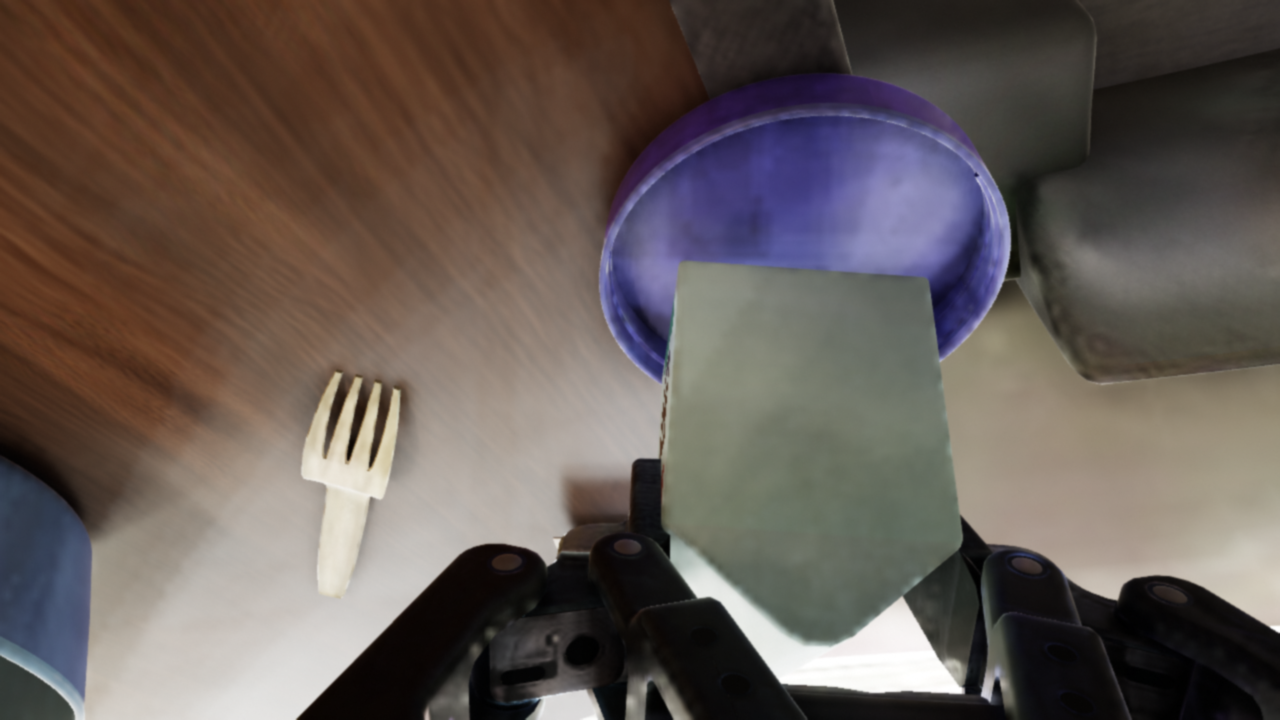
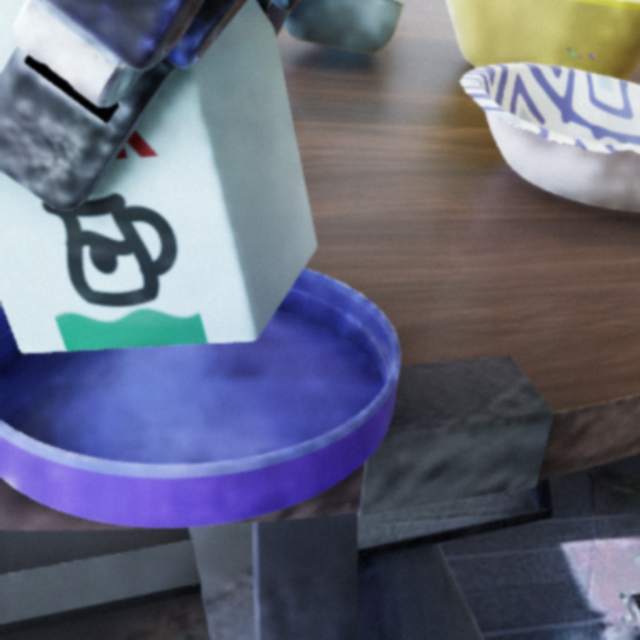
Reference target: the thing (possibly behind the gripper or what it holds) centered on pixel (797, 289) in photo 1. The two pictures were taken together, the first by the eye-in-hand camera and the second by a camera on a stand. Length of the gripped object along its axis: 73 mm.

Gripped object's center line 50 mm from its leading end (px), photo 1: (785, 545)
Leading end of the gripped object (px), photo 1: (779, 330)
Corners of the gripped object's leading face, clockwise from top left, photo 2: (18, 356), (129, 259), (319, 247), (257, 342)
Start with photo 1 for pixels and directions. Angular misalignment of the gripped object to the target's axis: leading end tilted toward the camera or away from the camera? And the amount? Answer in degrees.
Toward, 14°
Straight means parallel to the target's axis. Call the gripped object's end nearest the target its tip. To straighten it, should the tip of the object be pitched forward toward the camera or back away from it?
The tip should be pitched back away from the camera.
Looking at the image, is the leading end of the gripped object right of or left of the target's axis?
Left
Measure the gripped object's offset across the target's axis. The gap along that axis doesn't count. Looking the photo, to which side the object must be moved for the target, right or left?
Right
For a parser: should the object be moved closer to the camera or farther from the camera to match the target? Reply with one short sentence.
It should be moved closer to the camera.
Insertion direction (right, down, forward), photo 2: [-0.18, 0.87, 0.46]
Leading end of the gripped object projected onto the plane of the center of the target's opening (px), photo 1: (776, 303)
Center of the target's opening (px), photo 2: (198, 342)
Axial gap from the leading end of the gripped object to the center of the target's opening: 9.1 mm
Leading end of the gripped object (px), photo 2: (185, 296)
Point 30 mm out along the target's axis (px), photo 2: (199, 223)
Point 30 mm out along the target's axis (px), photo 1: (812, 386)
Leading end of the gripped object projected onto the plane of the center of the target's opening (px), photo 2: (185, 330)
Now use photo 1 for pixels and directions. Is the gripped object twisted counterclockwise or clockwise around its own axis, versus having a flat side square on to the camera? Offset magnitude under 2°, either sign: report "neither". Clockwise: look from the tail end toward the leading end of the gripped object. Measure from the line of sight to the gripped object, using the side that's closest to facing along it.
Clockwise
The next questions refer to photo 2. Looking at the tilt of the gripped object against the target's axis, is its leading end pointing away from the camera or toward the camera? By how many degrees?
Toward, 6°
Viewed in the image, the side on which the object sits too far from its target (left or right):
Left
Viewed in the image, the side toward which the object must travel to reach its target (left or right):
Right
